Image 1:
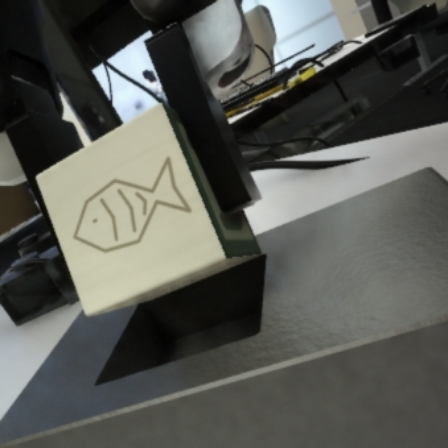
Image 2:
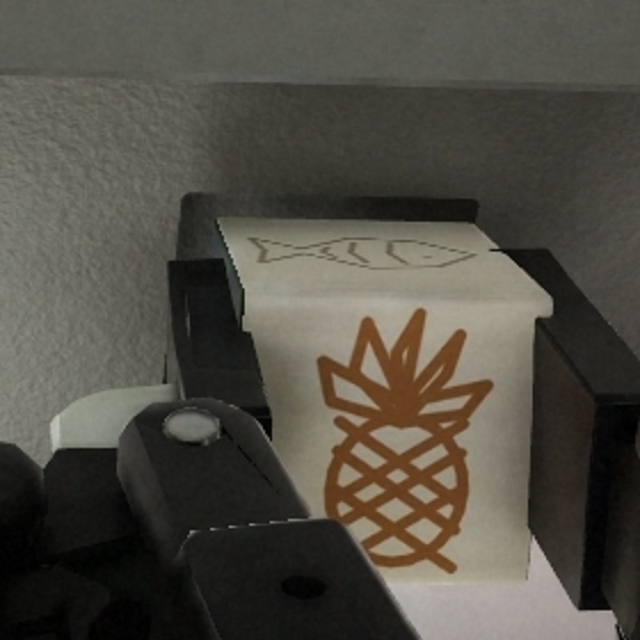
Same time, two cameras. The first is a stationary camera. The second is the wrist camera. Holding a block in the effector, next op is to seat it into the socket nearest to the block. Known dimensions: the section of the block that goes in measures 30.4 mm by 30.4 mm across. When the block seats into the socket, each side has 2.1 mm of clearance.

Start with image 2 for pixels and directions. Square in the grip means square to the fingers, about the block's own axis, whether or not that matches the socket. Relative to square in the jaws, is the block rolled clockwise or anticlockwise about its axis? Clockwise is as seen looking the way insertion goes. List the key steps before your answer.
Across its leading end, its midline runs from (207, 342) to (465, 347)
Square in the fingers, that would run from (207, 346) to (465, 343)
So it's rolled about 2° clockwise
=> Clockwise
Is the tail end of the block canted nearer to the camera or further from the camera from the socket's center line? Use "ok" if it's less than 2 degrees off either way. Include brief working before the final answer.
If it were straight, the block would be seen about 42° from end-on
It's seen about 20° from end-on
Its tail end leans 42 - 20 = 22° nearer to the camera, so its leading end points further from the camera
=> Nearer
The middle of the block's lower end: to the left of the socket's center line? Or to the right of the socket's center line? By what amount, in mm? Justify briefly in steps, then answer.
Leading end at (336, 344), socket at (312, 312)
Gap along the axis ≈ 6.5 mm
Pushed straight in, it lands at (328, 308)
Its miss has a component of 16.0 px to the right
Scale that way ≈ 8.37 px/mm
Offset = 16.0 / 8.37 = 1.9 mm
=> Right, 1.9 mm
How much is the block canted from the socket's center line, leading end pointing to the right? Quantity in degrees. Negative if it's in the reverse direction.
-5
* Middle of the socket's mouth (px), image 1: (187, 313)
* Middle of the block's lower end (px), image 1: (181, 283)
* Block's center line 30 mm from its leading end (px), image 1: (130, 154)
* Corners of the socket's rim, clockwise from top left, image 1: (139, 301), (266, 252), (260, 333), (93, 386)
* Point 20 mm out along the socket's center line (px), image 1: (142, 232)
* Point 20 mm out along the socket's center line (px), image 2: (338, 429)
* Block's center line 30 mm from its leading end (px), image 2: (389, 438)
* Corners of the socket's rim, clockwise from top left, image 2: (181, 192), (480, 198), (430, 419), (159, 415)
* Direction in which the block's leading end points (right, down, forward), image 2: [-0.04, -0.20, 0.98]
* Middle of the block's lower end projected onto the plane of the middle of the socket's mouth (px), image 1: (195, 309)
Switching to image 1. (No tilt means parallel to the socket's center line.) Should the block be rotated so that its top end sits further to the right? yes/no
no
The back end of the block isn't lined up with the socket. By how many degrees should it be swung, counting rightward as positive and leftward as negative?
-7°
